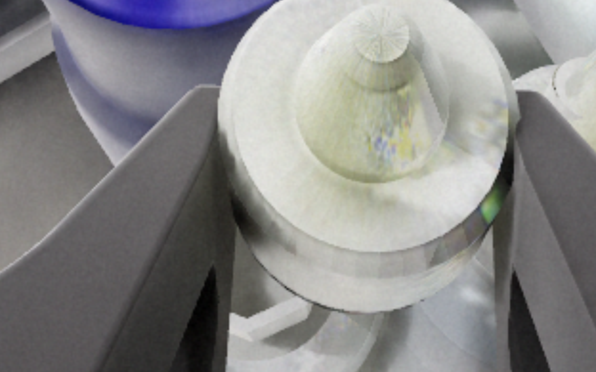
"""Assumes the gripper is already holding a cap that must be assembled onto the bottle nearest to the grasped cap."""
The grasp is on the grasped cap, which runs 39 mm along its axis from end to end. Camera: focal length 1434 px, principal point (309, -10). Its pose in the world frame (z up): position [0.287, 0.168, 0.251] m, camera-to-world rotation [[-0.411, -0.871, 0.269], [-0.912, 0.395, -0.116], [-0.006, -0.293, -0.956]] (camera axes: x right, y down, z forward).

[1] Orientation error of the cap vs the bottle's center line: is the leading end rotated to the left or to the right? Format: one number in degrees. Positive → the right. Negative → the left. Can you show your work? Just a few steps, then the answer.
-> Leading end at (358, 182)
30 mm back along its center line: (365, 73)
If it were straight, that would be at (371, 107)
The difference has a component of 5.1 px to the left
At about 15.17 px/mm, that's 5.1 / 15.17 = 0.3 mm
Its top leans asin(0.3 / 30) = 1° that way, so its leading end points to the right
Answer: 1
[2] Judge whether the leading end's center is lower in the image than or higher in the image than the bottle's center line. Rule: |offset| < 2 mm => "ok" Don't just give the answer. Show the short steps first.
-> Leading end at (358, 182), bottle at (245, 248)
Gap along the axis ≈ 37.3 mm
Pushed straight on, it lands at (349, 238)
Its miss has a component of 9.7 px toward the top of the picture
Scale that way ≈ 9.11 px/mm
Offset = 9.7 / 9.11 = 1.1 mm
Answer: ok
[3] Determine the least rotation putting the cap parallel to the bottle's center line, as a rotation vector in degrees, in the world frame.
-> [-1, -4, 0]
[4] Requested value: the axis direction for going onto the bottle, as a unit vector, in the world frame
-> [0.00, 0.00, -1.00]
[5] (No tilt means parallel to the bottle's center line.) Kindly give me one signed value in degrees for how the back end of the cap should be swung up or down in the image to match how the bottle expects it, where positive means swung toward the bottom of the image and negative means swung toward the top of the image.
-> +5°
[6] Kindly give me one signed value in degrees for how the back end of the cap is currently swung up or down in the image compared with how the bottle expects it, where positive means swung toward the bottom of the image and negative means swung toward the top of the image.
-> -5°
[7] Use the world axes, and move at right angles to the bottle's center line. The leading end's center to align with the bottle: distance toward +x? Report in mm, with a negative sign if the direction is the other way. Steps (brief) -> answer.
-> Move to the right ≈ -11.5 mm, along [-0.41, -0.91, 0.00]
Move toward the bottom of the picture ≈ 1.1 mm, along [-0.91, 0.41, 0.00]
x: -11.5 × -0.41 + 1.1 × -0.91 = 3.7 mm
Answer: 3.7
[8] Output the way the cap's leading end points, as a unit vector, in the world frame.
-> [-0.08, 0.02, -1.00]
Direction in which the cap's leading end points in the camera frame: [0.02, 0.37, 0.93]
